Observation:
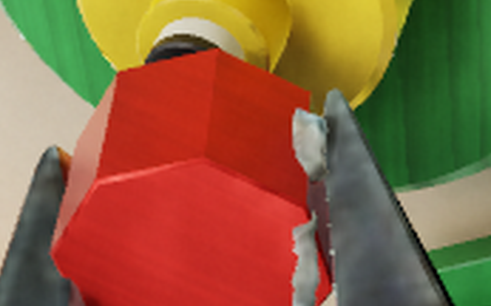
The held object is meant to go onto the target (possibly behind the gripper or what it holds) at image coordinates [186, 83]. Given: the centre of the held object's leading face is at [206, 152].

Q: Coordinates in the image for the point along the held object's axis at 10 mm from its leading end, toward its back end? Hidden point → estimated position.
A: [196, 231]
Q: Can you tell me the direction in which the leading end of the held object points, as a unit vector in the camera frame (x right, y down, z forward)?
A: [0.11, -0.61, 0.79]
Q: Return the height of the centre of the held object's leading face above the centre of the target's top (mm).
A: 3 mm
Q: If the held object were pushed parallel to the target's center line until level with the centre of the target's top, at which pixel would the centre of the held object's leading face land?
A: [217, 129]
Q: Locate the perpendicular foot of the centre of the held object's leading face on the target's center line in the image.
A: [174, 106]
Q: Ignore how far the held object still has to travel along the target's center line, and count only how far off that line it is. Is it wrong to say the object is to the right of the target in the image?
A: No
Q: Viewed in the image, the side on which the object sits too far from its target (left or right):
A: Right
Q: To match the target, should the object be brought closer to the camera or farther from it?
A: Closer
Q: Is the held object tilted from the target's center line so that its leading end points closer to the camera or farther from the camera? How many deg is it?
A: Farther, 8°
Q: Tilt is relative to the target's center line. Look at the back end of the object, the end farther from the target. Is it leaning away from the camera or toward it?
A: Toward it
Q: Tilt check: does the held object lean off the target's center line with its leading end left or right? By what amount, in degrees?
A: Left, 11°
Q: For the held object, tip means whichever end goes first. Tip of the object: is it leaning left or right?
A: Left.
